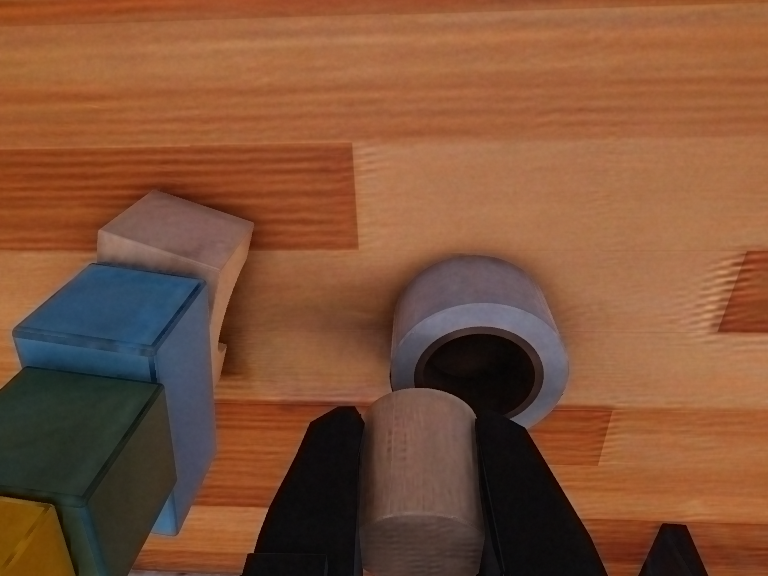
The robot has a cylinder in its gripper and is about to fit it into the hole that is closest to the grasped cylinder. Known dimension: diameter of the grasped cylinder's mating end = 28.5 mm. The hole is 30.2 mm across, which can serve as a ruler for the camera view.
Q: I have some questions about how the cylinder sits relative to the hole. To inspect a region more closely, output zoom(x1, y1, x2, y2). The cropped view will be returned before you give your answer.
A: zoom(230, 206, 600, 576)
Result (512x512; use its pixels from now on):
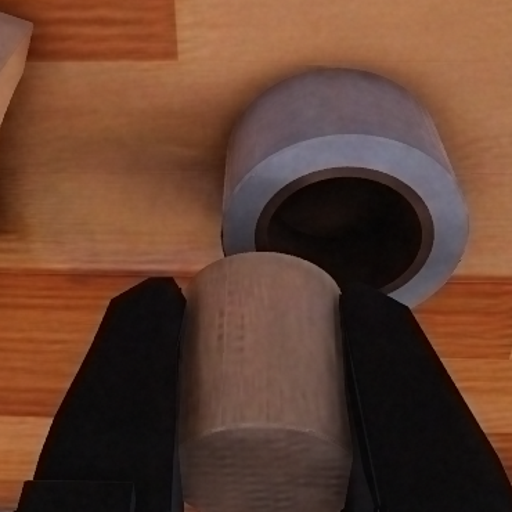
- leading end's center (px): [262, 304]
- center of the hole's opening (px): [343, 239]
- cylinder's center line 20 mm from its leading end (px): [262, 409]
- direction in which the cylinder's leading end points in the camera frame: [0.05, -0.59, 0.81]
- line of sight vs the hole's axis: 41°
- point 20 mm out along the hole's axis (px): [355, 317]
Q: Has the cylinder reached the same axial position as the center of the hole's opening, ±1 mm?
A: no
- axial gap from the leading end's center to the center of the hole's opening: 17 mm
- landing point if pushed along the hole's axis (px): [261, 239]
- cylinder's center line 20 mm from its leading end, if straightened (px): [262, 401]
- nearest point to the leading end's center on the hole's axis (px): [353, 305]
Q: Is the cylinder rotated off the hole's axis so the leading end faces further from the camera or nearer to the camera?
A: nearer
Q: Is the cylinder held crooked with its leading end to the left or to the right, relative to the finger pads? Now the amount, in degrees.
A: right, 2°
